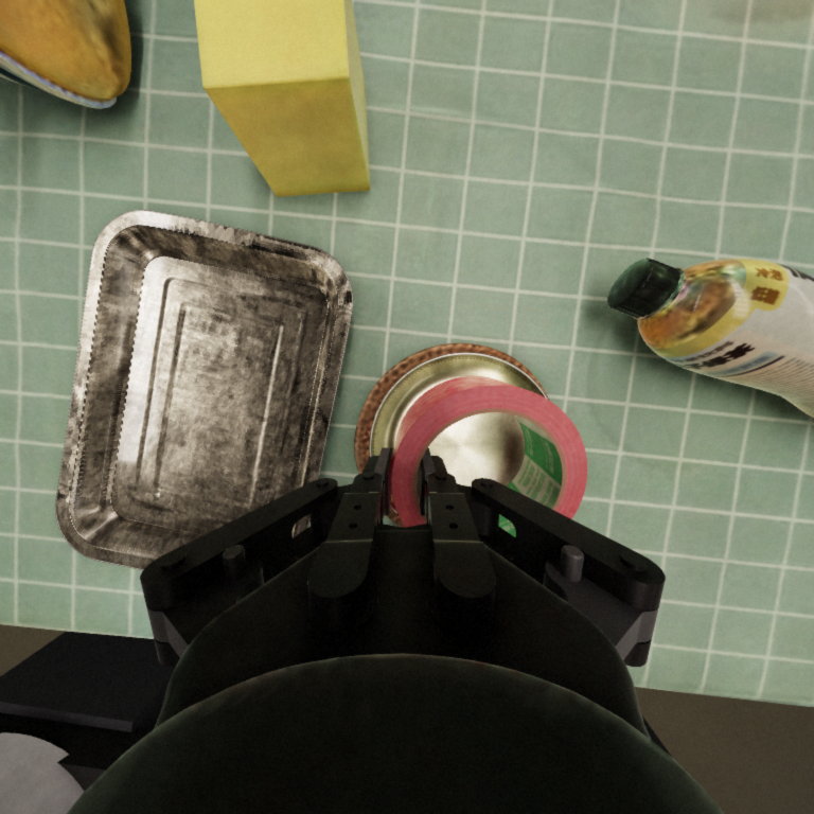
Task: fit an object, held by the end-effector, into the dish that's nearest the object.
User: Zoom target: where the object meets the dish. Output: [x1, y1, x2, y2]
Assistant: [340, 240, 680, 580]
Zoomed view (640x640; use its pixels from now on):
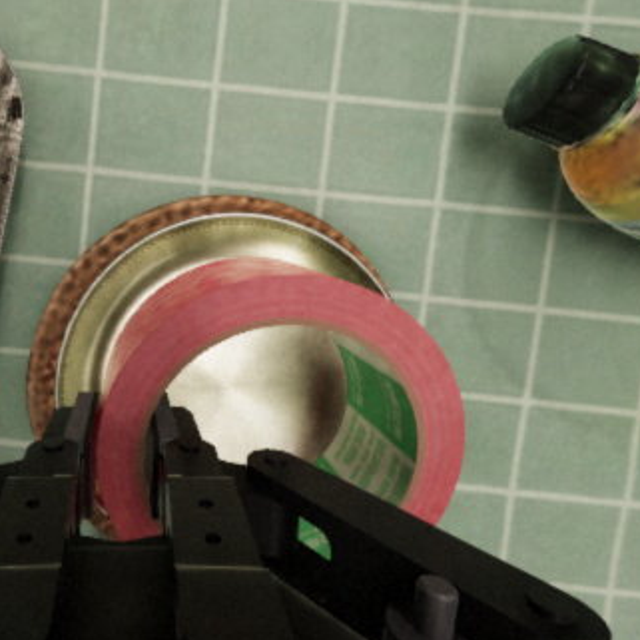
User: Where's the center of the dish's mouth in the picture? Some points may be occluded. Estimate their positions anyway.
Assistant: [235, 395]
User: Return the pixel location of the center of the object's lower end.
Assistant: [242, 398]
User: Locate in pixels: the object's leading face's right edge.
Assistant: [383, 397]
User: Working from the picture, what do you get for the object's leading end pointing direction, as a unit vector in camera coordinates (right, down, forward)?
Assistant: [0.00, -0.22, 0.97]
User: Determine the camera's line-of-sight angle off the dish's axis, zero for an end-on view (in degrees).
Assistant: 18
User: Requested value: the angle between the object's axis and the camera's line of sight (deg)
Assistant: 26
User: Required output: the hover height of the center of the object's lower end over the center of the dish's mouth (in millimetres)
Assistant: 10
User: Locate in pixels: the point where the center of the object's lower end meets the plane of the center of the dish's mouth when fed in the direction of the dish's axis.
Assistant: [236, 391]
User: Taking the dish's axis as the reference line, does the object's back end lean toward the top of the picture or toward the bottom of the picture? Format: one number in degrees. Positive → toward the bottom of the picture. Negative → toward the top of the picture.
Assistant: +10
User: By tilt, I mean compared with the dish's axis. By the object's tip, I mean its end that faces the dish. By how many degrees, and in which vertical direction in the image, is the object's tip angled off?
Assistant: 10° up
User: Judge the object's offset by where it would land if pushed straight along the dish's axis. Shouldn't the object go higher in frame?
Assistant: No
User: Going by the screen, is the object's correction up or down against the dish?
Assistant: The correction is down on the screen.
